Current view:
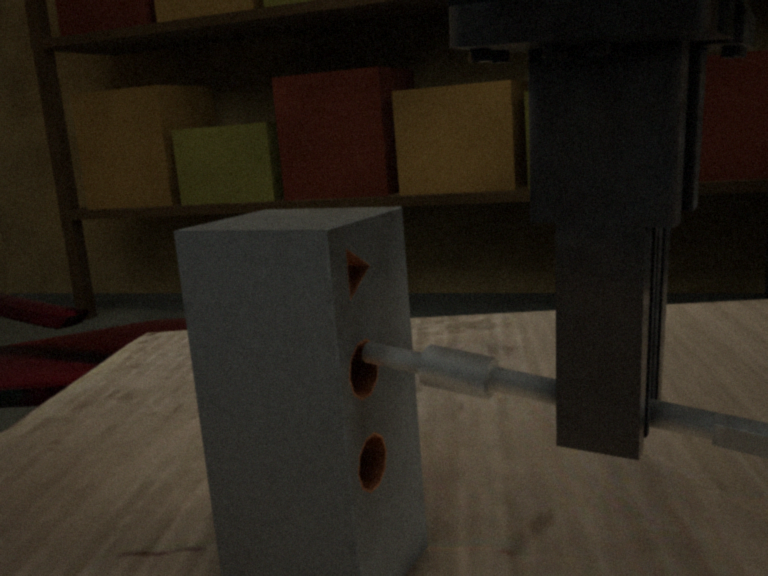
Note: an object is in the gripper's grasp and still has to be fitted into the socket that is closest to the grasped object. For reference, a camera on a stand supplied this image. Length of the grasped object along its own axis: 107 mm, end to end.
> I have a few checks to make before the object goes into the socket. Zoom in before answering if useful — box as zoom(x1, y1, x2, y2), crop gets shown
zoom(320, 250, 540, 470)
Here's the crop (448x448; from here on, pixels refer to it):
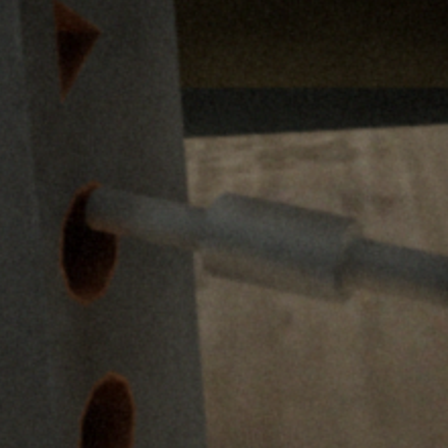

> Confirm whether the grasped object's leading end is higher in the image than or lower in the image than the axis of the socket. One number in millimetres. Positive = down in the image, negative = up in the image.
-4

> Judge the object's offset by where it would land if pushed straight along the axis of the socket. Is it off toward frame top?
Yes

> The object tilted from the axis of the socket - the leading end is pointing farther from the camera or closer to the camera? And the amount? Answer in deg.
closer, 1°

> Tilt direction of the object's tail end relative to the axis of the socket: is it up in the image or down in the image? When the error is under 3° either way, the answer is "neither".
down

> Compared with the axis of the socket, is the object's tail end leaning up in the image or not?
no

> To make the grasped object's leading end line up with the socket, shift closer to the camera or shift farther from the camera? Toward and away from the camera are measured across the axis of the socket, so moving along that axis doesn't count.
farther

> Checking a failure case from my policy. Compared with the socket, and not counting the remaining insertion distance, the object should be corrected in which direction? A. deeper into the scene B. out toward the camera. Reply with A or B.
A
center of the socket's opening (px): (90, 243)
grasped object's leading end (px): (95, 207)
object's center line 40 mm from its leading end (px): (441, 282)
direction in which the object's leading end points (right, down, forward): [-0.88, -0.15, 0.46]
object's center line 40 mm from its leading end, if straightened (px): (444, 233)
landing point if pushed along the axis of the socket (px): (87, 206)
